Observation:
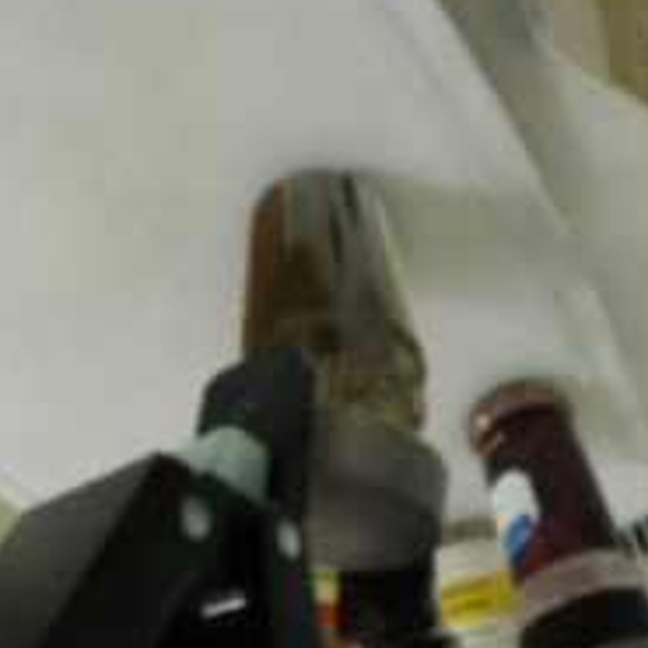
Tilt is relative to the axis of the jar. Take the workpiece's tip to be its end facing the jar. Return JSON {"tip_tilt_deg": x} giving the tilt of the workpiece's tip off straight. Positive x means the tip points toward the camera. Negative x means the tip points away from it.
{"tip_tilt_deg": 8}
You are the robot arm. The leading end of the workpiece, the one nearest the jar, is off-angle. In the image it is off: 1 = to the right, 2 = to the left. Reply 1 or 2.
1
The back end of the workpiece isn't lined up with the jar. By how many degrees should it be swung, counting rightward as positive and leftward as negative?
+14°
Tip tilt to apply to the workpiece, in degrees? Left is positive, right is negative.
+14°
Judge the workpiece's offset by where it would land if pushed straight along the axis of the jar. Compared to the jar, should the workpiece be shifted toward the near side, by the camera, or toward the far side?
Toward the near side, 2.2 mm.
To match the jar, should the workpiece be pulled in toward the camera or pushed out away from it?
Pulled in
